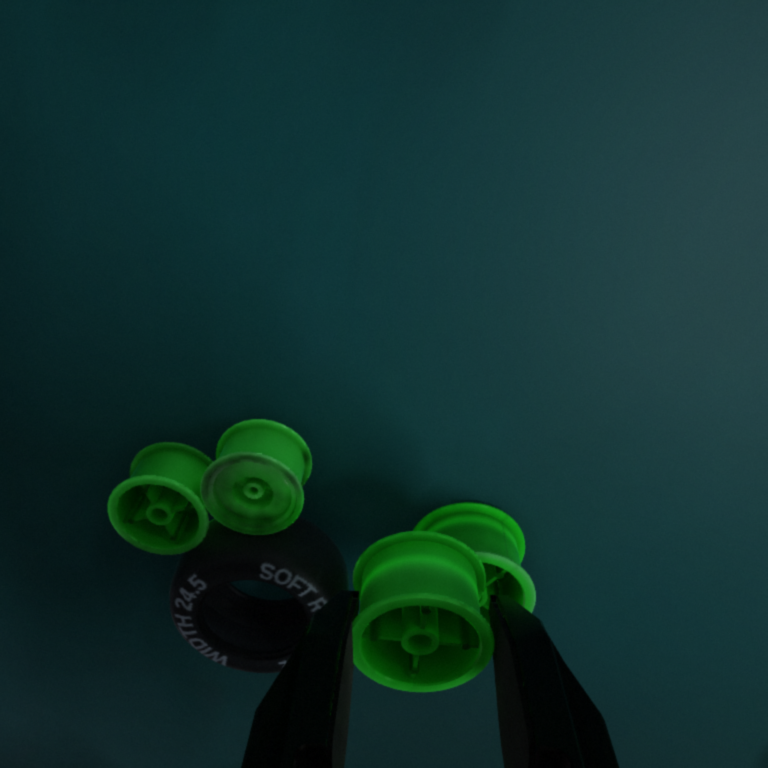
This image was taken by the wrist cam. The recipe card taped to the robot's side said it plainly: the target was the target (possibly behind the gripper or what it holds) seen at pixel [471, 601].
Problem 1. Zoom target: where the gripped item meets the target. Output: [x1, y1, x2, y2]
[180, 310, 620, 750]
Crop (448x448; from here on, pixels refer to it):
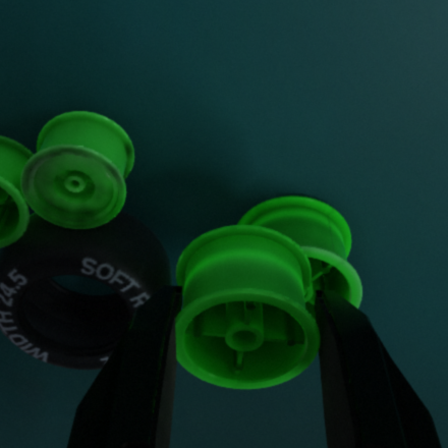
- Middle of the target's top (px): (296, 296)
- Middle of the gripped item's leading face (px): (243, 273)
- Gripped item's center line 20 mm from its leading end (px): (244, 341)
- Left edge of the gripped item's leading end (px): (176, 276)
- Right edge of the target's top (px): (363, 294)
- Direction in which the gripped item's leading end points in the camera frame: [0.03, -0.51, 0.86]
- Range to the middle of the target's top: 18.4 cm
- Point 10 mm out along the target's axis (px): (300, 327)
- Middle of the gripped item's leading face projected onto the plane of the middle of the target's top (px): (243, 267)
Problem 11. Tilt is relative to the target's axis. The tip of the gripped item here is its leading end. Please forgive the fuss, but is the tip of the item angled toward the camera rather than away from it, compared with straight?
Yes
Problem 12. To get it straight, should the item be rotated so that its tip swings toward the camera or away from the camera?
Away from the camera
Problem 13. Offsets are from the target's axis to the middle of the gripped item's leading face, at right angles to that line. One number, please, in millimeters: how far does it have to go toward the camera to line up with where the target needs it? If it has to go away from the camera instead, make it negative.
-11.0 mm
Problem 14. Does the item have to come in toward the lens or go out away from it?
out
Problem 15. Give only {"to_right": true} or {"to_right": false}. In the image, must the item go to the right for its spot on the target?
{"to_right": true}
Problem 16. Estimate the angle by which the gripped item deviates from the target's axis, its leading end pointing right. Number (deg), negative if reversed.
0
